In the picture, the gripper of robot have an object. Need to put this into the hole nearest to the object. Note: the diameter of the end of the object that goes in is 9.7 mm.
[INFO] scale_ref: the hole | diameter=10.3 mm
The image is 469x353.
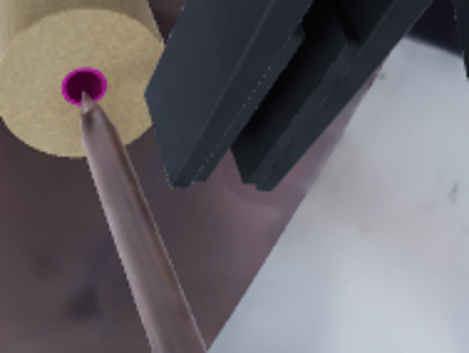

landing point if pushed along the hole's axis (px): x=82, y=88
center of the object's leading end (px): x=83, y=92
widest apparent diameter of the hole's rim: 38 px
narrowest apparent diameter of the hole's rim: 31 px
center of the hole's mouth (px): x=84, y=87

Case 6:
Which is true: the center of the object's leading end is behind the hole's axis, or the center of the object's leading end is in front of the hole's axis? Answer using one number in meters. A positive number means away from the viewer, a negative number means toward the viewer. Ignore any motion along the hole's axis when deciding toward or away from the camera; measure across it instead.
0.0003
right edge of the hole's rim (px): x=102, y=83
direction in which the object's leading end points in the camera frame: [-0.22, -0.46, 0.86]
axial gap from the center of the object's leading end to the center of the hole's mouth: 0.0021 m

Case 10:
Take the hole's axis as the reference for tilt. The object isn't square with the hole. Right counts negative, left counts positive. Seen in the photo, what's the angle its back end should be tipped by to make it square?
4°
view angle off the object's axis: 35 degrees
